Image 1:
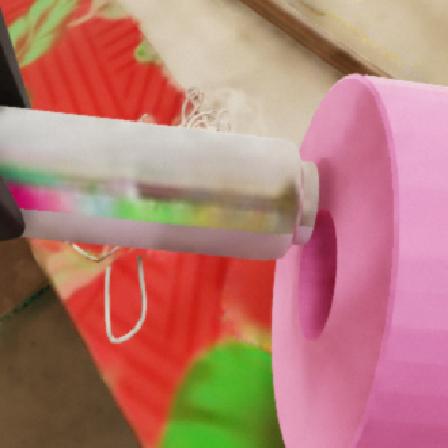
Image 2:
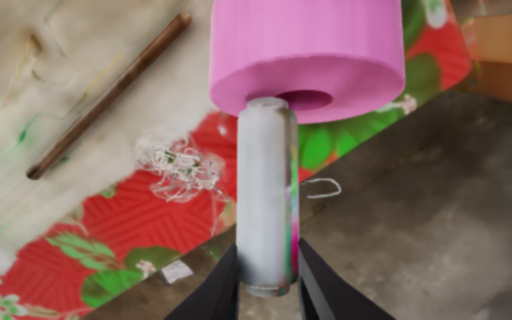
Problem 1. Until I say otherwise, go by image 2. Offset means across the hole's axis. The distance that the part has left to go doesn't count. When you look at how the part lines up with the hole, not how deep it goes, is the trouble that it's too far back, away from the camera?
No
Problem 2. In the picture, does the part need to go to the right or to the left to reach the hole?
It needs to go to the right.
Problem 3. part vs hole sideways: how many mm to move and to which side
14.7 mm, right
